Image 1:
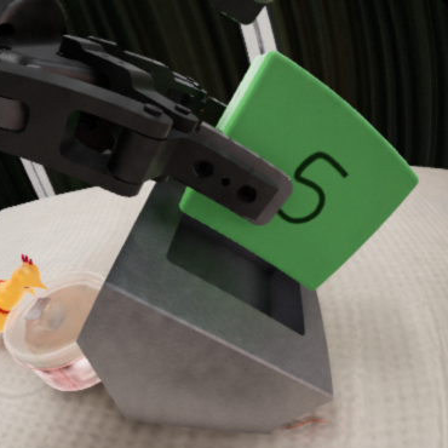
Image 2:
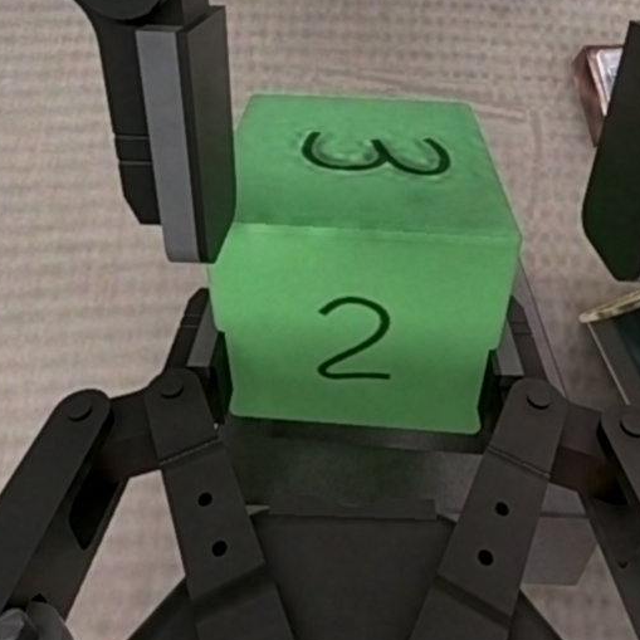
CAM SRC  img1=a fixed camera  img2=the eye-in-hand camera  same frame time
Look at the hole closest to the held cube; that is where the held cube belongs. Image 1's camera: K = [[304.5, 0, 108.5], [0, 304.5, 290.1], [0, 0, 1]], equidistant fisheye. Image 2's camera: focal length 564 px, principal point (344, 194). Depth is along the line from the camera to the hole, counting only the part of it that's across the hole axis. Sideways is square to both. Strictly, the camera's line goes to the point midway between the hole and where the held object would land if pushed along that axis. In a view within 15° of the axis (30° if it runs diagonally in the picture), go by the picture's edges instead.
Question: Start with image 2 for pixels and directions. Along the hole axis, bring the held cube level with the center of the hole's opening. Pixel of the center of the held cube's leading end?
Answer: (353, 363)

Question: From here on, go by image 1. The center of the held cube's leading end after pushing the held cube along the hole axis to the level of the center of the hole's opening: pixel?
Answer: (235, 236)

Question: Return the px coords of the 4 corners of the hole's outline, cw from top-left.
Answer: (188, 184), (292, 248), (310, 340), (165, 260)

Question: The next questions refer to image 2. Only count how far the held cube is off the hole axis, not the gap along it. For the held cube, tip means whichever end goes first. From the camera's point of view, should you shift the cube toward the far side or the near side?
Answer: The far side

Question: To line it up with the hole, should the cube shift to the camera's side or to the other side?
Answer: the other side

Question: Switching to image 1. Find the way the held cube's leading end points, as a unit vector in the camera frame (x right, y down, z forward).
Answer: [-0.32, 0.59, 0.74]

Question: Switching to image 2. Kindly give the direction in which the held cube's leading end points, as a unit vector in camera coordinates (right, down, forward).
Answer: [-0.01, 0.84, 0.54]

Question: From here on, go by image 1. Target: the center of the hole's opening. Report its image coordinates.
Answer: (246, 252)

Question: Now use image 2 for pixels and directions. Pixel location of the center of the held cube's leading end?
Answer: (353, 331)

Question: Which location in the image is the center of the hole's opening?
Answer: (377, 348)

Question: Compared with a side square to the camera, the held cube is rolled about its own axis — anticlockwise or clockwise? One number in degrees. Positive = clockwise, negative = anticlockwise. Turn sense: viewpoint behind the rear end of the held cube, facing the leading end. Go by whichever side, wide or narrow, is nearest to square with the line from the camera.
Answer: 0

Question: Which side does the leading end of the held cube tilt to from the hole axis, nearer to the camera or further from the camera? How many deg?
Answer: nearer, 1°

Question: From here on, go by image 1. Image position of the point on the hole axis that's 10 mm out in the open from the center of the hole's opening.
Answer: (257, 238)

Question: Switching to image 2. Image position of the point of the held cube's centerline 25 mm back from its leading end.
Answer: (355, 274)

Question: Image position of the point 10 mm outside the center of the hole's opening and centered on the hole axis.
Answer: (378, 329)

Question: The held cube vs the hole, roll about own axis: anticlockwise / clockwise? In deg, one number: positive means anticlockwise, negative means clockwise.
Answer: 1

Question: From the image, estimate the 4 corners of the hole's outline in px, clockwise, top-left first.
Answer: (286, 272), (466, 277), (503, 455), (255, 446)

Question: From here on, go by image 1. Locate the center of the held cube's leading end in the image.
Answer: (252, 214)

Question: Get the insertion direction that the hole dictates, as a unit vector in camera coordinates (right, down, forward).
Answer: [-0.31, 0.60, 0.74]

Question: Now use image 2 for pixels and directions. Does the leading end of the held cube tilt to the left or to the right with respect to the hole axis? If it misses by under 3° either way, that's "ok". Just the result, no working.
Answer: ok

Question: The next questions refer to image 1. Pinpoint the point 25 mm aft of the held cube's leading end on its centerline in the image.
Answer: (281, 176)
